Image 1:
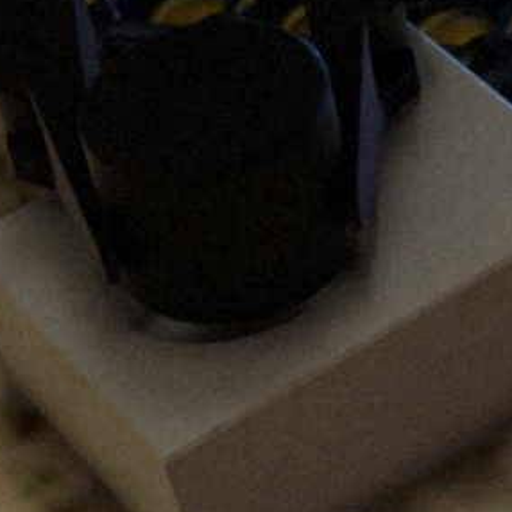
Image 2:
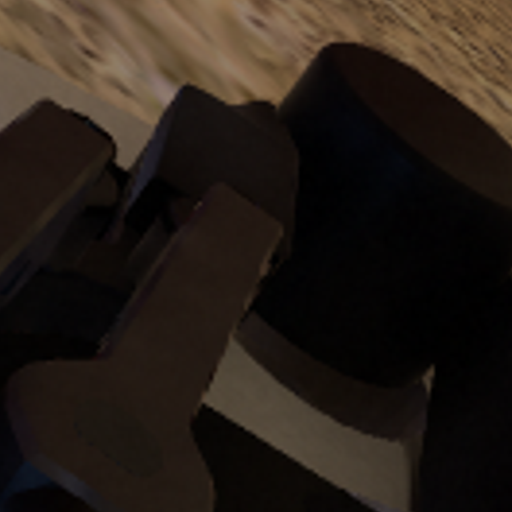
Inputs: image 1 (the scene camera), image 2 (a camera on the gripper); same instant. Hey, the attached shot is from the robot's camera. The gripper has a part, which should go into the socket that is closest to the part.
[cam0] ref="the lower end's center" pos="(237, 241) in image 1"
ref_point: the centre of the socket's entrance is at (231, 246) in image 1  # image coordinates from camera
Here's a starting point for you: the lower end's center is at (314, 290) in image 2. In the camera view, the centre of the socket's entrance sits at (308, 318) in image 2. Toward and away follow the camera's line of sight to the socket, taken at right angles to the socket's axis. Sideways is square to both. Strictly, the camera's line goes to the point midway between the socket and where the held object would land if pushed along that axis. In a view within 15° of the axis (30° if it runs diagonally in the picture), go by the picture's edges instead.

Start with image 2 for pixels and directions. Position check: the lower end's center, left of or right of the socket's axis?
Left
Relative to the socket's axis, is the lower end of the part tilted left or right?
Right
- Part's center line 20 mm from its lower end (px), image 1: (207, 117)
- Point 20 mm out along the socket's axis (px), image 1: (191, 125)
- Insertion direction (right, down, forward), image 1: [0.23, 0.73, 0.64]
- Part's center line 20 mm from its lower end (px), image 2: (421, 154)
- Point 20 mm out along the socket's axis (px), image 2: (424, 190)
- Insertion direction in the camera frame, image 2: [-0.61, 0.70, 0.36]
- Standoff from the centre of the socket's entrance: 2.3 mm
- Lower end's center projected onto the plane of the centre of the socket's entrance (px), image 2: (301, 304)
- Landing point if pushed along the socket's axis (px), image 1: (242, 255)
